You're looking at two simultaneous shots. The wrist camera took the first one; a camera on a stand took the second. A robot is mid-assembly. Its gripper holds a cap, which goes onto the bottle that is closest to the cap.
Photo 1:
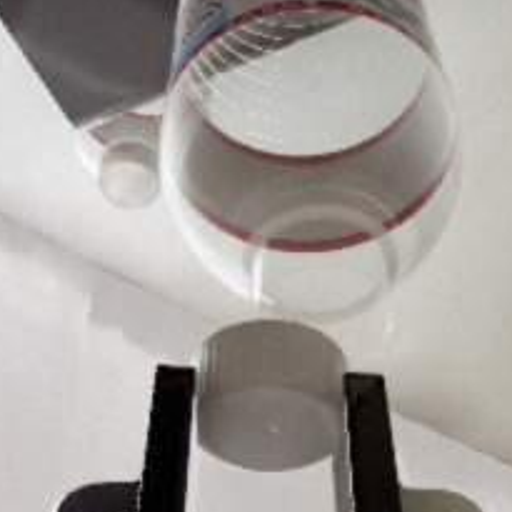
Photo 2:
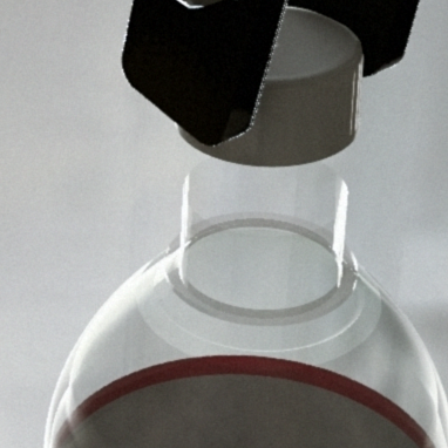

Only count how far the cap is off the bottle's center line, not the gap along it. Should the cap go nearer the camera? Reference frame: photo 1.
Yes

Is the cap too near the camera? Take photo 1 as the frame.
No

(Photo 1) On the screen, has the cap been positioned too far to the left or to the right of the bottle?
It has been positioned too far to the left.

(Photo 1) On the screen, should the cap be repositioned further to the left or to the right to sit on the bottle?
It should be repositioned further to the right.

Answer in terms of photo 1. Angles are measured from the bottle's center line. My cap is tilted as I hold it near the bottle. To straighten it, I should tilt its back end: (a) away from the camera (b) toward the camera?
b

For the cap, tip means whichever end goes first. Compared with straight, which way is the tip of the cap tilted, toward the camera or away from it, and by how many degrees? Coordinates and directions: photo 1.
Toward the camera, 2°

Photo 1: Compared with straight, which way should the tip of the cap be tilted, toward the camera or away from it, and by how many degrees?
Away from the camera, 2°
